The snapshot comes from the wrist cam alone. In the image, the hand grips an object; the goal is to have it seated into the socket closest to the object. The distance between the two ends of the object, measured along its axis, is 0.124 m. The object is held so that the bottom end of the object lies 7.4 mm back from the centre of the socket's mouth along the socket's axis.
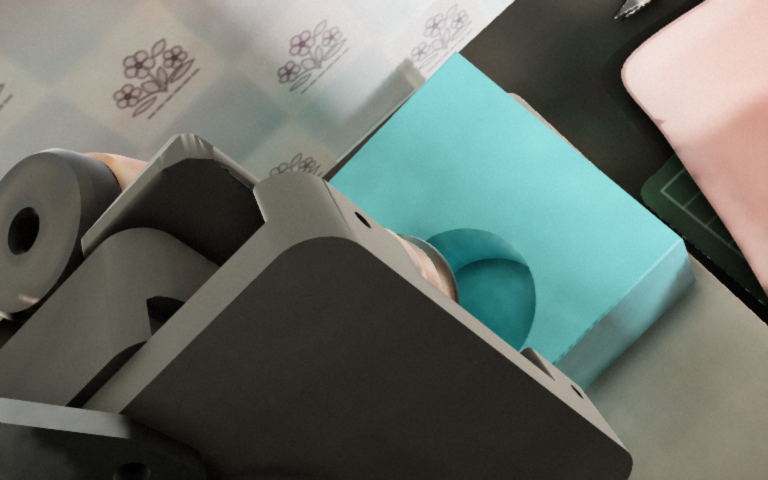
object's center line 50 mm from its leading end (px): (285, 289)
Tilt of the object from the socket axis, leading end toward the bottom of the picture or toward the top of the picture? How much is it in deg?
up, 5°
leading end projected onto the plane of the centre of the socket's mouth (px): (401, 319)
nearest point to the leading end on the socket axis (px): (447, 300)
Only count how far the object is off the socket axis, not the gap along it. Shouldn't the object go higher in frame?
Yes
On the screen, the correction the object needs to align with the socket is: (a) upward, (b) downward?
(a) upward
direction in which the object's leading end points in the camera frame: [0.54, 0.19, 0.82]
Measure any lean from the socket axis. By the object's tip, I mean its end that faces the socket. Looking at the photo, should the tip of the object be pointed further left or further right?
It should be pointed further left.
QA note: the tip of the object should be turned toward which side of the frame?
Left
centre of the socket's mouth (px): (455, 306)
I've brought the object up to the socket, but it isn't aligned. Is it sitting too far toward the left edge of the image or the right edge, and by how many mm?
The left edge, 17 mm
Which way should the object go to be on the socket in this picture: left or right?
right
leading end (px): (391, 313)
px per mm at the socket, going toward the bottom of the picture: 3.3
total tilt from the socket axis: 10°
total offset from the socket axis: 18 mm
